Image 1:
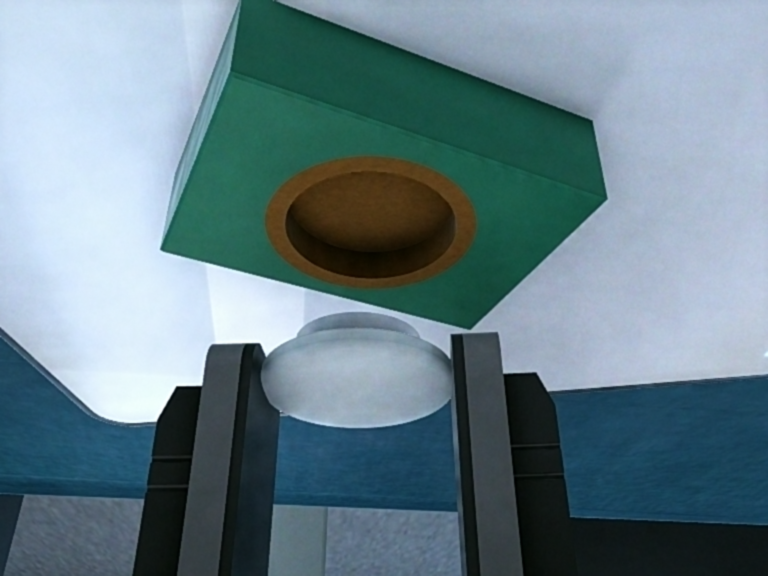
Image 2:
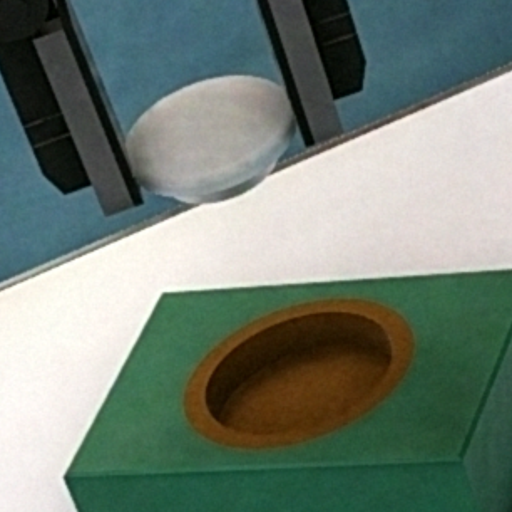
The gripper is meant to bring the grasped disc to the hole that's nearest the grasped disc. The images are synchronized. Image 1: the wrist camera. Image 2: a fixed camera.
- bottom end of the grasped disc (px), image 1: (358, 342)
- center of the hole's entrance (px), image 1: (370, 229)
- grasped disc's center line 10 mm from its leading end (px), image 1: (357, 402)
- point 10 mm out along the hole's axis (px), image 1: (370, 272)
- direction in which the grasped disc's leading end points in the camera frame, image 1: [-0.01, -0.86, 0.52]
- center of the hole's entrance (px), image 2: (298, 371)
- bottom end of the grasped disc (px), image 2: (221, 167)
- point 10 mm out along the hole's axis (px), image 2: (280, 324)
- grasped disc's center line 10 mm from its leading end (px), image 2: (204, 119)
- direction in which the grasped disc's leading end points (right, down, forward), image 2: [0.28, 0.77, 0.58]
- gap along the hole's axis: 33.4 mm
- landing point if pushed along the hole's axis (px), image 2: (281, 328)
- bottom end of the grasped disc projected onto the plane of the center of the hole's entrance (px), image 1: (362, 179)
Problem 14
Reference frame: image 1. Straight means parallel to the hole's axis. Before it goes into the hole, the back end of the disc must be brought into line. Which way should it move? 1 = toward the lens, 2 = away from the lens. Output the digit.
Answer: 1
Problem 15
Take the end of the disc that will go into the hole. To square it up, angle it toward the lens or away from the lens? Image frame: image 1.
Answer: Away from the lens
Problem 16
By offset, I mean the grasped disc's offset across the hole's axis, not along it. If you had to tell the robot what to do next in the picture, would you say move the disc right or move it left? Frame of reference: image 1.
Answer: I'd say move it right.
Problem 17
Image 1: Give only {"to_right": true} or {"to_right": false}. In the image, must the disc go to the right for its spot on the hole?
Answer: {"to_right": true}
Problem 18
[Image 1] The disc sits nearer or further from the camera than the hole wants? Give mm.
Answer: Nearer, 14.1 mm.
